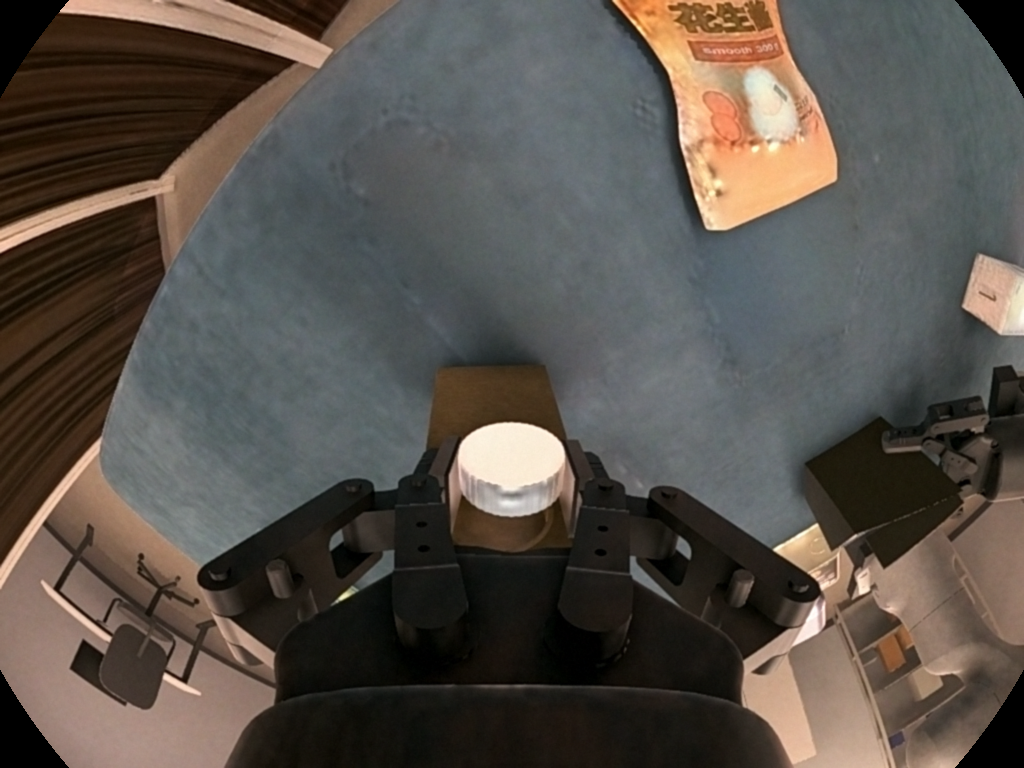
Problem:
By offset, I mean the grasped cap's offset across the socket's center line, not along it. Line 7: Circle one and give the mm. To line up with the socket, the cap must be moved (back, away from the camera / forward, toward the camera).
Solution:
Forward, toward the camera, 4.7 mm
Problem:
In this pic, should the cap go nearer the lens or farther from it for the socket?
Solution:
Nearer
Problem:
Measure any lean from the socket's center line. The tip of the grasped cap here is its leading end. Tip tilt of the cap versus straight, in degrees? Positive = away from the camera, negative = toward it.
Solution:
-5°
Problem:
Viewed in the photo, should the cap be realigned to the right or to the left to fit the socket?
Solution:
Left
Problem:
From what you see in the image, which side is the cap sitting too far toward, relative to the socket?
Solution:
The right
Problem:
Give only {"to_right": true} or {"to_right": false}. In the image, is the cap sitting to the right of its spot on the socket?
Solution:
{"to_right": true}
